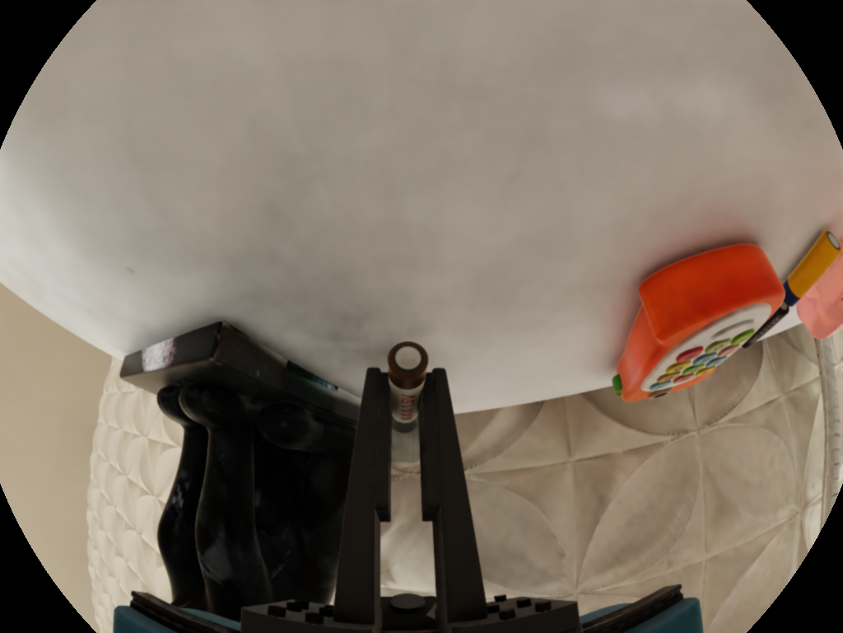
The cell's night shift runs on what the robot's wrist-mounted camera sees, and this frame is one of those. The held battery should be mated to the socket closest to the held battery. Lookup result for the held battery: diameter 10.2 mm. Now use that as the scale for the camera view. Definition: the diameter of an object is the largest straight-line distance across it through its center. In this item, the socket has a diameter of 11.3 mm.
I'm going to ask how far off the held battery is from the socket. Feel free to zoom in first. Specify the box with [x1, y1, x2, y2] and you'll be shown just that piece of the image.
[350, 360, 450, 460]
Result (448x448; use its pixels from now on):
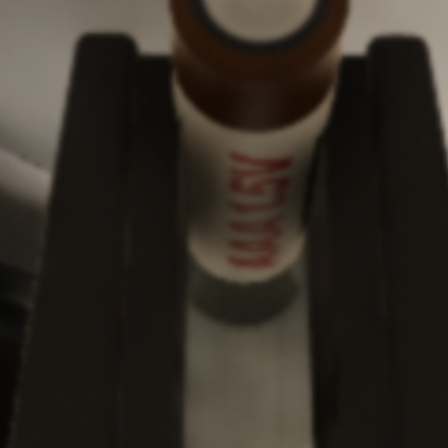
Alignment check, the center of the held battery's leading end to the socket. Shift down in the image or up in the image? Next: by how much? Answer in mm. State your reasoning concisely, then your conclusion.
Leading end at (244, 225), socket at (241, 263)
Gap along the axis ≈ 7.8 mm
Pushed straight in, it lands at (244, 245)
Its miss has a component of 18.7 px up in the image
Scale that way ≈ 11.02 px/mm
Offset = 18.7 / 11.02 = 1.7 mm
=> 1.7 mm down
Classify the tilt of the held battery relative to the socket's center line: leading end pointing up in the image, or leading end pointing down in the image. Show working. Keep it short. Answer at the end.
Leading end at (244, 225)
30 mm back along its center line: (253, 82)
If it were straight, that would be at (244, 117)
The difference has a component of 35.2 px up in the image
At about 15.04 px/mm, that's 35.2 / 15.04 = 2.3 mm
Its back end leans asin(2.3 / 30) = 4° that way, so its leading end points down in the image
=> Down
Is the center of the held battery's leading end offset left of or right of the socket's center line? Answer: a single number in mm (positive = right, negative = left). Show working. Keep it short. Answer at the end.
Leading end at (244, 225), socket at (241, 263)
Gap along the axis ≈ 7.8 mm
Pushed straight in, it lands at (244, 245)
Its miss has a component of 3.0 px right
Scale that way ≈ 11.36 px/mm
Offset = 3.0 / 11.36 = 0.3 mm
=> 0.3
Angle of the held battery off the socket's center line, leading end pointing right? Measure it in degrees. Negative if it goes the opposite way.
-1
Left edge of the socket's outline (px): (177, 261)
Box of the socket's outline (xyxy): [177, 201, 306, 326]
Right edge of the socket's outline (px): (306, 264)
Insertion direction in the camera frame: [-0.05, 0.50, 0.86]
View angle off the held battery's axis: 18°
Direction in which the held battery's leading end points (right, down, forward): [-0.07, 0.57, 0.82]
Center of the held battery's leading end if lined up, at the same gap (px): (241, 245)
